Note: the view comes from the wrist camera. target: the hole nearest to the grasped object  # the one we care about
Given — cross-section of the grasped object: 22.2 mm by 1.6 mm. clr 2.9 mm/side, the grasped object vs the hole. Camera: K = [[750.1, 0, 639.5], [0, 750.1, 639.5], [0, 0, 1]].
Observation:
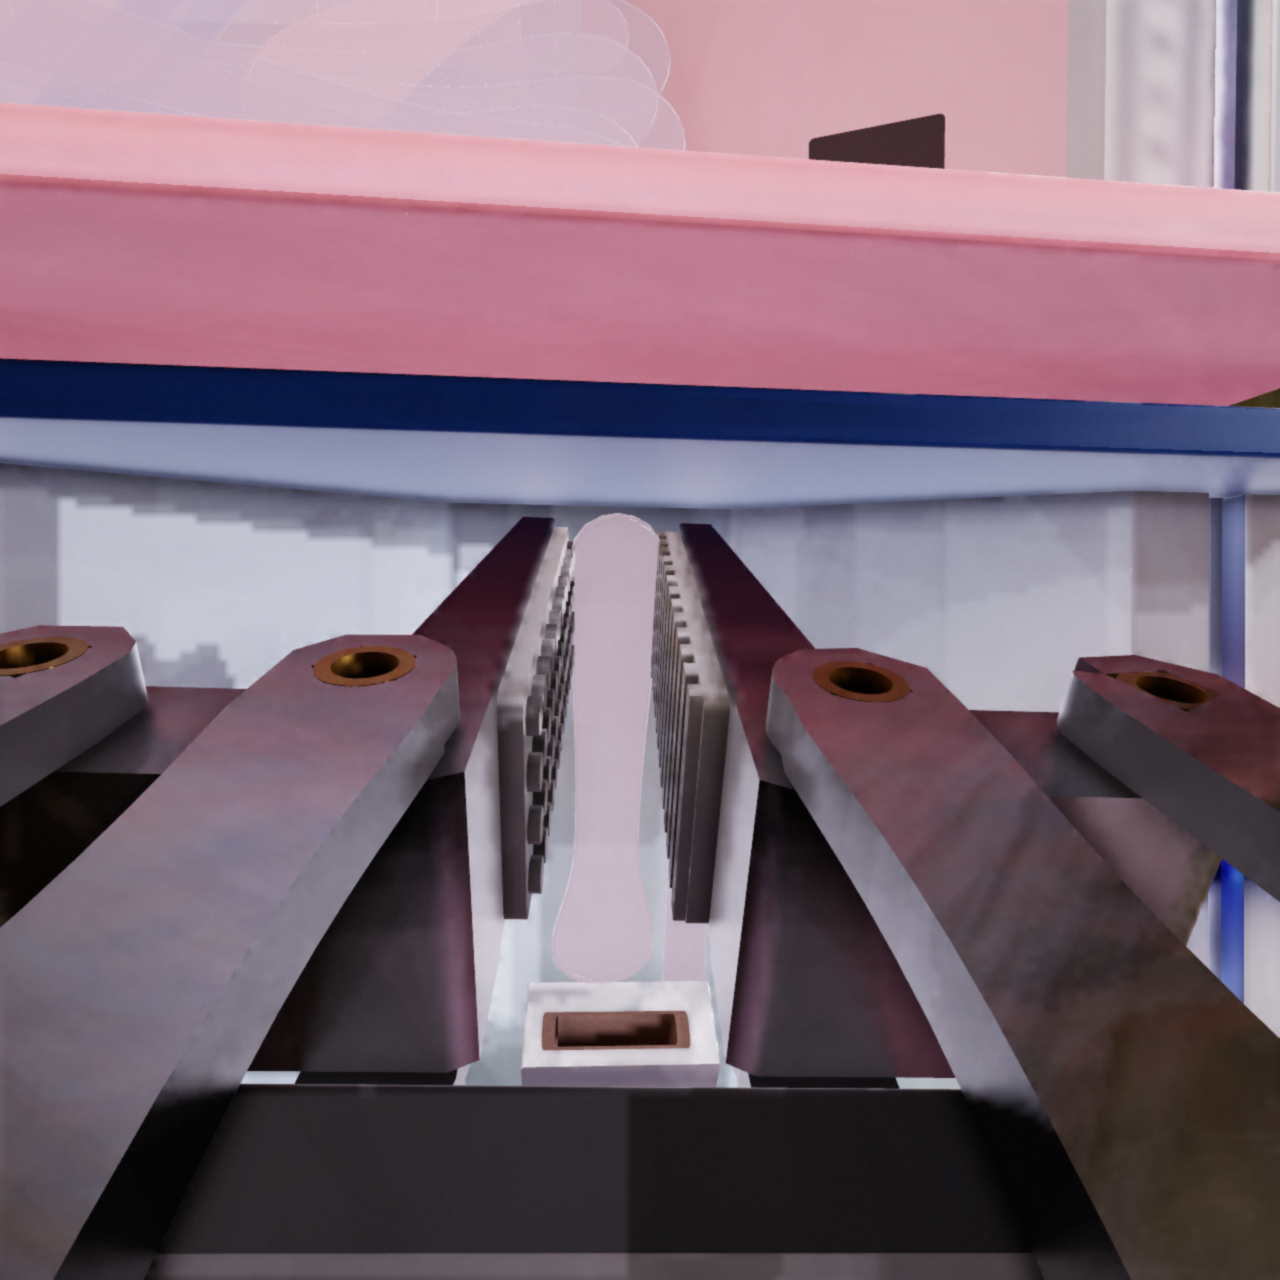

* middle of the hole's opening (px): (616, 1029)
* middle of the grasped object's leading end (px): (601, 981)
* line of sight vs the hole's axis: 30 degrees
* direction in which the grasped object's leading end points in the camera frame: [-0.05, 0.79, 0.61]
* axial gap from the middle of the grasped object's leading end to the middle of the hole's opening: 7.1 mm
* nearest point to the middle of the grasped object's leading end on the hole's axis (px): (617, 1012)
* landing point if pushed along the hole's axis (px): (600, 999)
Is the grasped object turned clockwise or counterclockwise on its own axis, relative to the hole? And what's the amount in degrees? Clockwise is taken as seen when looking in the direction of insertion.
counterclockwise, 2 degrees
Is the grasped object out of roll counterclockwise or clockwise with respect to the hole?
counterclockwise
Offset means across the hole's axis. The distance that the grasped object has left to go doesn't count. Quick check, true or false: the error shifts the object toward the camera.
False
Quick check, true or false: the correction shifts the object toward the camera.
True
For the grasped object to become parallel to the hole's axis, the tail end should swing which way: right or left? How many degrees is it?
right, 1 degree
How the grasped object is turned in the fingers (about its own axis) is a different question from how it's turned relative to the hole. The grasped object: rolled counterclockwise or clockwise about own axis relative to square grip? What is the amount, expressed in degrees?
counterclockwise, 4 degrees
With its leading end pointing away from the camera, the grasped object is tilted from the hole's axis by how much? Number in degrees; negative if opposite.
5
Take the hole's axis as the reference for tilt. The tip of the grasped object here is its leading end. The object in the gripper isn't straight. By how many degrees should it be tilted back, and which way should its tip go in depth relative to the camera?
5°, tip toward the camera
